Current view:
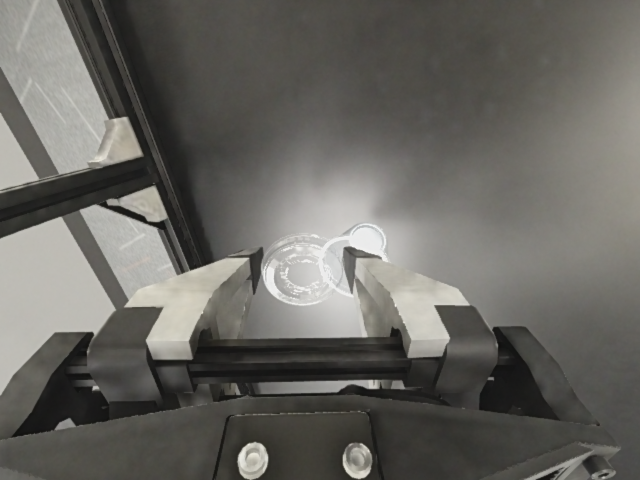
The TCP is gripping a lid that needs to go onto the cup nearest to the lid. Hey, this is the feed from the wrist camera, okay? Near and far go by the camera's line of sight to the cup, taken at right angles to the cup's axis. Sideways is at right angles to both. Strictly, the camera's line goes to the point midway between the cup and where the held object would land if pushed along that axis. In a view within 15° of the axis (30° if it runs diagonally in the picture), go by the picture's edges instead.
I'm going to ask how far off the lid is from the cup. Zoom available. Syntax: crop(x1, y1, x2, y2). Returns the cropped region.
crop(230, 150, 470, 390)
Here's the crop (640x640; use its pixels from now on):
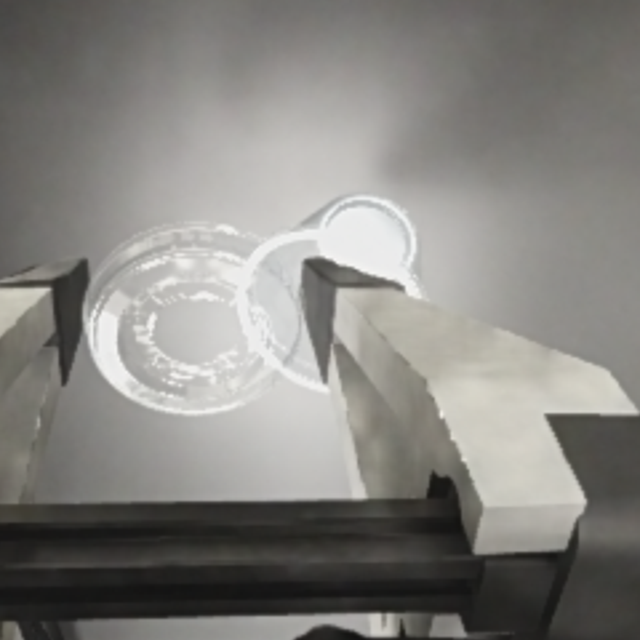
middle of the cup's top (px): (327, 316)
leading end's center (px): (195, 317)
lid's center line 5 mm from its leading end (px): (195, 332)
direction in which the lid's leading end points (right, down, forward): [-0.05, -0.53, 0.85]
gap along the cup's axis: 12 mm
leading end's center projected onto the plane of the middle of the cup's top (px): (217, 288)
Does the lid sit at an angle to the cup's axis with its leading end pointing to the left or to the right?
left
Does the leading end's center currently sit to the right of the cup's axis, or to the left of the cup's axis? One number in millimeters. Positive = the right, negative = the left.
-24
